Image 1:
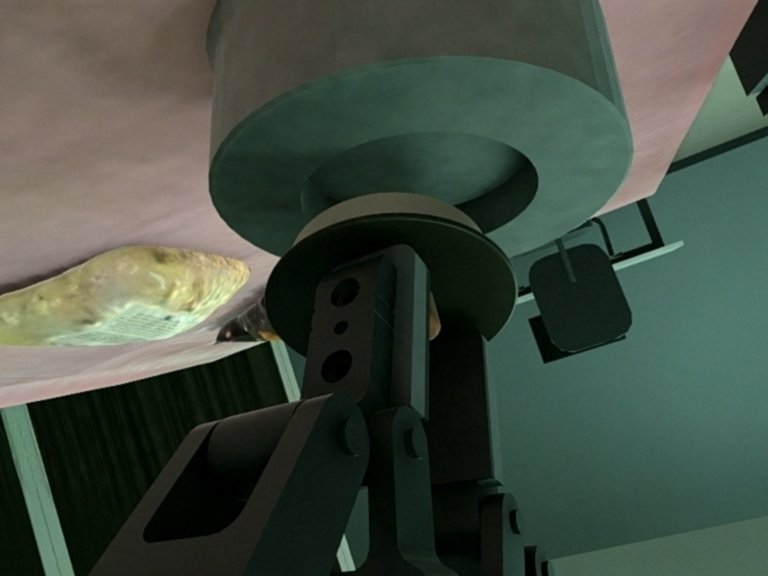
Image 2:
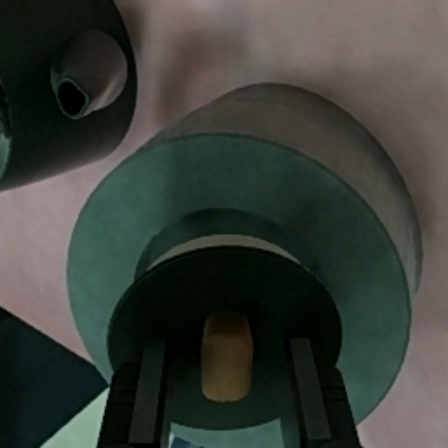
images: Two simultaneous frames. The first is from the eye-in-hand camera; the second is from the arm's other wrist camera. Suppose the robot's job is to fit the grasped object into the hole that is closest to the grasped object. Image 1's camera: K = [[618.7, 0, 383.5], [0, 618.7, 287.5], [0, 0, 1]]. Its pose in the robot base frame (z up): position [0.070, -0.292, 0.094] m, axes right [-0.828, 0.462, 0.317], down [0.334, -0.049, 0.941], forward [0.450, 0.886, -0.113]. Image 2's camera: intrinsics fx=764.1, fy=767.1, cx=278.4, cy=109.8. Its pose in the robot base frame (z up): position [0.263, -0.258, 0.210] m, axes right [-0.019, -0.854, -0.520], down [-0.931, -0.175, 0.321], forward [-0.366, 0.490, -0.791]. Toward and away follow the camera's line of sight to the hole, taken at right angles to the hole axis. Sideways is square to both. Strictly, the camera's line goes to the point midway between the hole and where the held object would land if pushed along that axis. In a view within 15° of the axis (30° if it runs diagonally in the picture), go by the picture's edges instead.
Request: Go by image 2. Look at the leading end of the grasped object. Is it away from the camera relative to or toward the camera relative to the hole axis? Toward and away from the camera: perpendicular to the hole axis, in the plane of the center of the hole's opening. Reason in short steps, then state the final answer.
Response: Image 2: leading end at [225, 310], hole at [230, 304]
Image 1: leading end at [389, 266], hole at [418, 200]
Let g be the gap along the axis, d the offset away from image 2's camera, and s the offset to the right in image 2
s ≈ -0.6 mm
In image 2 it looks 2.0 mm out along the axis: 0.55 g + 0.84 d = 2.0
In image 1 it looks 15.6 mm out along the axis: 0.88 g - 0.01 d - 0.48 s = 15.6
Solving: g = 17.3 mm, d = -8.9 mm
Final answer: Toward

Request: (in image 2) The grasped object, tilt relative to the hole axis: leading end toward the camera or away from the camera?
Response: Toward

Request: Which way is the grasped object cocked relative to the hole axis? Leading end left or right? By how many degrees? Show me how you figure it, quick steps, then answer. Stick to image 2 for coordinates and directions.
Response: Leading end at [225, 310]
20 mm back along its center line: [226, 363]
If it were straight, that would be at [203, 351]
The difference has a component of 26.6 px right
At about 4.06 px/mm, that's 26.6 / 4.06 = 6.6 mm
Its back end leans asin(6.6 / 20) = 19° that way, so its leading end points left
Final answer: Left, 19°
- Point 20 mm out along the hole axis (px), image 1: [424, 271]
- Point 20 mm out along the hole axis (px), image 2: [211, 341]
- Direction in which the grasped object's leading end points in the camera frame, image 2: [-0.08, -0.43, 0.90]
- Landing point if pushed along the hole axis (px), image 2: [241, 280]
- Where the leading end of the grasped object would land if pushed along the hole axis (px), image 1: [385, 205]
